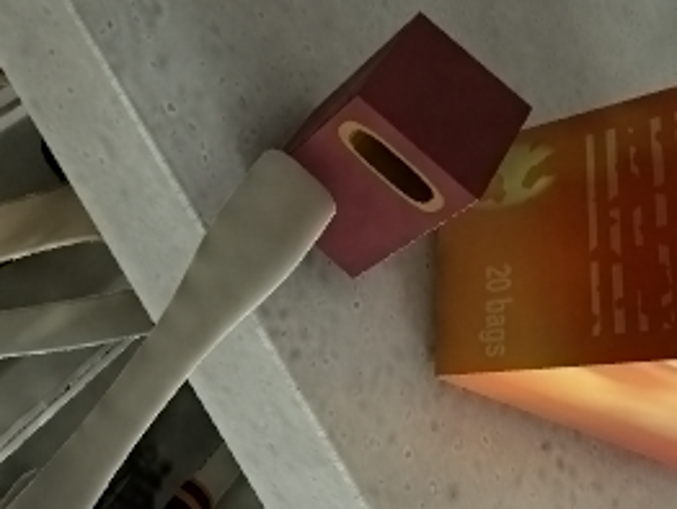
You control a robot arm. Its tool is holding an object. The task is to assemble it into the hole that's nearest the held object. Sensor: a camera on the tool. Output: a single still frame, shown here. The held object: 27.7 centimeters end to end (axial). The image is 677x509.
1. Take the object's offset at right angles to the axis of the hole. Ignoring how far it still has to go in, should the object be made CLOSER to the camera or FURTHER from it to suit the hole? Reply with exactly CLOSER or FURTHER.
CLOSER
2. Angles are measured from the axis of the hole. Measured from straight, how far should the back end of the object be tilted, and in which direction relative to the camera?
6°, away from the camera
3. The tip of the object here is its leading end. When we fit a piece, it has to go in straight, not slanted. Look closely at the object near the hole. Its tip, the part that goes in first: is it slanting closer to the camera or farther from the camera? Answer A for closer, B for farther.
B
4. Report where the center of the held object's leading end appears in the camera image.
[303, 176]
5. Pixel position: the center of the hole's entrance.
[390, 166]
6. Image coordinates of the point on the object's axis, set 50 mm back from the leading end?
[209, 303]
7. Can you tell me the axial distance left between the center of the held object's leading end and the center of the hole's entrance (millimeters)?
6 mm
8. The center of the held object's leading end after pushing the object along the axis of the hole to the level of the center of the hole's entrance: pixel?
[314, 162]
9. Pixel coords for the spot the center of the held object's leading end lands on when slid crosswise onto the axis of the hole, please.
[380, 181]
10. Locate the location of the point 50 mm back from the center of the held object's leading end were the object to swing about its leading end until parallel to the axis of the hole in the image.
[199, 313]
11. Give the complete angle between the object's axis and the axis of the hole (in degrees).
6°
